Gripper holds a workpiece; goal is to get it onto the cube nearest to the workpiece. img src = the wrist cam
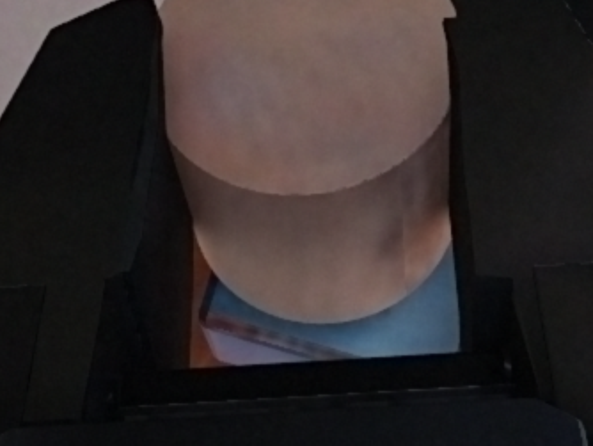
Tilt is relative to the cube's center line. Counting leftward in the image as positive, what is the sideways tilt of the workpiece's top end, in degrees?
5°

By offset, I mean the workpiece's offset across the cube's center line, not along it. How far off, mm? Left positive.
4.1 mm

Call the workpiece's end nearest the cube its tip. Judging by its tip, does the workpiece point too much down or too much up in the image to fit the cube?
down

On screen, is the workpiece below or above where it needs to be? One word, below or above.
above

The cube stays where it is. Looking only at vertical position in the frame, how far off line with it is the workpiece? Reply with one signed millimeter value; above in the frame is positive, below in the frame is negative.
+2.3 mm
